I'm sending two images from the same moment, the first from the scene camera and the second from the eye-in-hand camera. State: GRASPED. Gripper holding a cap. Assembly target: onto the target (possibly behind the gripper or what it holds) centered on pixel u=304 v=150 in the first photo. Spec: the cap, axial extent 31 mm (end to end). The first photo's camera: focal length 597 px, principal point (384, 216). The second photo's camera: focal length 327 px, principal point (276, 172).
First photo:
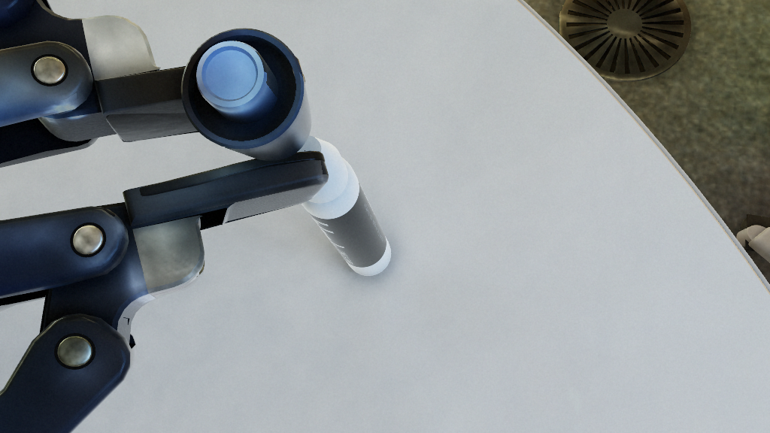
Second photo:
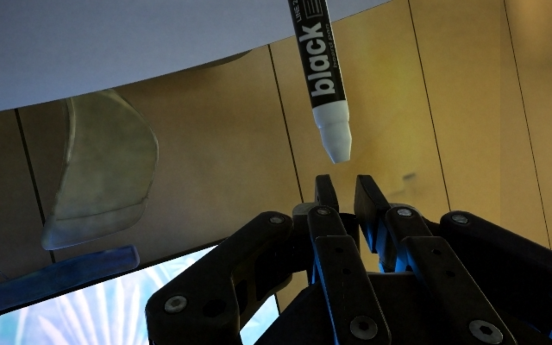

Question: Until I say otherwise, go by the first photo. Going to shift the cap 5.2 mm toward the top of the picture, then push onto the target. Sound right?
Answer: No. Swing the cap's tail end 5.8° to the left and 12.5° toward the top of the picture, pivoting on its leading end. Then make that move, and push it straight on.
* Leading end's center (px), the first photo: (272, 122)
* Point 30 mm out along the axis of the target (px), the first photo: (266, 89)
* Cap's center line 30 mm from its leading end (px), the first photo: (231, 74)
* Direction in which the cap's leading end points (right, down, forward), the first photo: [0.01, 0.07, 1.00]
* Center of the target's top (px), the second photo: (341, 161)
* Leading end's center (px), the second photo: (342, 215)
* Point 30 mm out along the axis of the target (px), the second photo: (354, 220)
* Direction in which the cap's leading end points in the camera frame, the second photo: [0.02, -1.00, -0.09]
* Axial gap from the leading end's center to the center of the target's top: 26.4 mm
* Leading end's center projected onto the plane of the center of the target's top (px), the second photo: (331, 164)
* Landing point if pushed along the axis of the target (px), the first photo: (305, 171)
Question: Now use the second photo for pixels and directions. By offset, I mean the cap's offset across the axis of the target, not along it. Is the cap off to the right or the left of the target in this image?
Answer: The left
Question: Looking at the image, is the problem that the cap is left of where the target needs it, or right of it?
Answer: It's left of it.
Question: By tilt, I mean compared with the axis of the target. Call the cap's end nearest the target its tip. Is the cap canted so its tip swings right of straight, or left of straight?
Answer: Right
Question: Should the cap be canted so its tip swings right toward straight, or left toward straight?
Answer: Left
